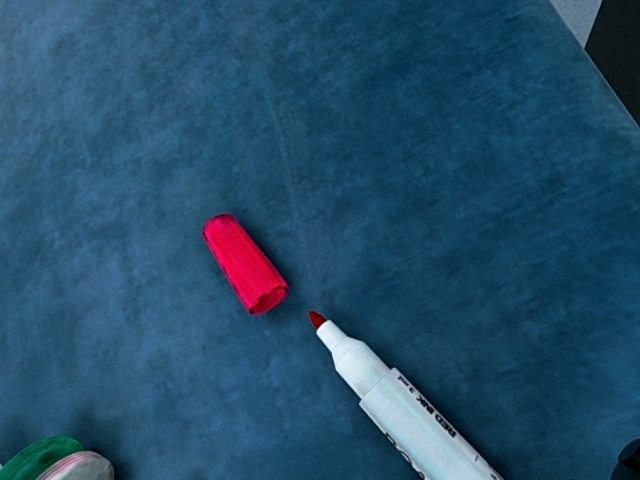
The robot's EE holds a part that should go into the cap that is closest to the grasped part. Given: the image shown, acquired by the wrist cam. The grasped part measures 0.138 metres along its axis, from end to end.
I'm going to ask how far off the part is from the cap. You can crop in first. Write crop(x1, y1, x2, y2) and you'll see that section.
crop(200, 200, 390, 390)
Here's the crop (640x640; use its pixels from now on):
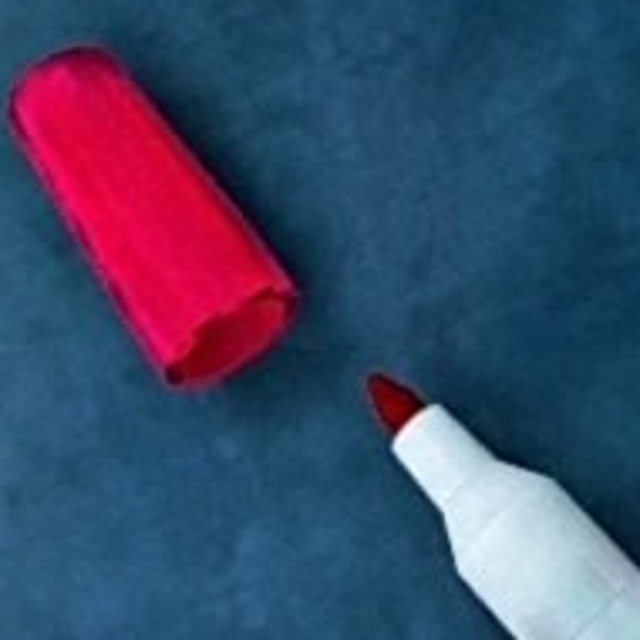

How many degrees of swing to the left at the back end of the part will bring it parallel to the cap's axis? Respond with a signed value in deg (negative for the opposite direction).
6

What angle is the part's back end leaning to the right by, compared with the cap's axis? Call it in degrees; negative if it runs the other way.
6

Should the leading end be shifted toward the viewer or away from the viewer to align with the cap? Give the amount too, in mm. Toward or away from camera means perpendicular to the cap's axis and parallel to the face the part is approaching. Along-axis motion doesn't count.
4.2 mm away

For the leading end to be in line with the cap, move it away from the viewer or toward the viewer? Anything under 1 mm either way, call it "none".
Away

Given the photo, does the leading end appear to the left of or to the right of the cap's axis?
Right

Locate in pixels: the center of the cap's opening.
[234, 338]

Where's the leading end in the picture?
[370, 377]

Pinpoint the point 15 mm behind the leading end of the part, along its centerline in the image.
[470, 486]

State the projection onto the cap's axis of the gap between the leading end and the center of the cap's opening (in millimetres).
13.7

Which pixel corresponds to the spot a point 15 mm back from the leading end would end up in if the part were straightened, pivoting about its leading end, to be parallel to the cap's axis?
[459, 498]

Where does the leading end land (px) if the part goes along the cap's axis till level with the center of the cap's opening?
[295, 275]

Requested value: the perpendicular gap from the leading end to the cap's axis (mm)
9.9
